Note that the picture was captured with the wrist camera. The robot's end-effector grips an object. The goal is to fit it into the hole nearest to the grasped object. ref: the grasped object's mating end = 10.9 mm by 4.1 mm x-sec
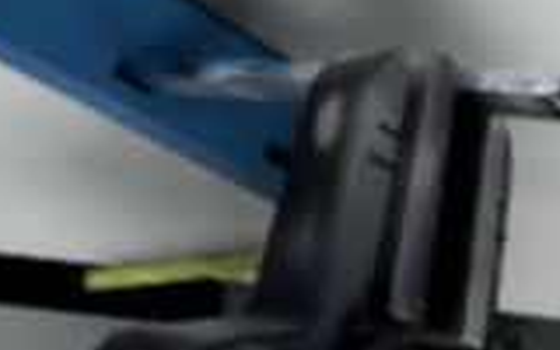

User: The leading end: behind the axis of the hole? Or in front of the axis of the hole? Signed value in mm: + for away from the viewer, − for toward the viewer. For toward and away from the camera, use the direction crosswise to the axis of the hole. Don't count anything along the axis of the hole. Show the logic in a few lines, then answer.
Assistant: Leading end at x=146, y=75, hole at x=135, y=75
Gap along the axis ≈ 1.7 mm
Pushed straight in, it lands at x=142, y=75
Its miss has a component of 6.4 px away from the viewer
Scale that way ≈ 3.69 px/mm
Offset = 6.4 / 3.69 = 1.7 mm
=> +1.7
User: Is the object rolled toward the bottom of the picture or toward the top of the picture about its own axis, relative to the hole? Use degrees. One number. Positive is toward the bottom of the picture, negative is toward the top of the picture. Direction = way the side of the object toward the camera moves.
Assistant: -1
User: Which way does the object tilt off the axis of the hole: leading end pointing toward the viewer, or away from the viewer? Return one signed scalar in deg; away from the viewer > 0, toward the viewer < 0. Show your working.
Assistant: If it were straight, the object would be seen about 30° from end-on
It's seen about 31° from end-on
Its back end leans 31 - 30 = 1° away from the viewer, so its leading end points toward the viewer
=> -1
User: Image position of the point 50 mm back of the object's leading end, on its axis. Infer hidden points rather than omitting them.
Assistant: x=279, y=80
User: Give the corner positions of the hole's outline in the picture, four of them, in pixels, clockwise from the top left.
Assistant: x=121, y=55, x=159, y=76, x=150, y=96, x=111, y=75
